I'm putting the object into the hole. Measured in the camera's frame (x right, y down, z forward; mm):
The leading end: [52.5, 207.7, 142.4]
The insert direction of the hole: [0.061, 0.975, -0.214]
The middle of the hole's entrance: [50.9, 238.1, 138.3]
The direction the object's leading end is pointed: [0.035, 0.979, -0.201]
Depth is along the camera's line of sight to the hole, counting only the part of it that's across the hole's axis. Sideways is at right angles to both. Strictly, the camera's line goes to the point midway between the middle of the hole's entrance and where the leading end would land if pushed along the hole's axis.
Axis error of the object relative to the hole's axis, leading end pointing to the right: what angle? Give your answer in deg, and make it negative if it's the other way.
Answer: -2

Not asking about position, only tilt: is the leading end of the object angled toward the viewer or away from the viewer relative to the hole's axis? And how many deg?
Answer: 0 deg

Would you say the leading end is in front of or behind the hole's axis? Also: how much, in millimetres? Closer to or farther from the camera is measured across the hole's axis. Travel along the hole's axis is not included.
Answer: in front, 2 mm

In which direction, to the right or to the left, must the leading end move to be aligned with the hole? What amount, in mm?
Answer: left, 4 mm
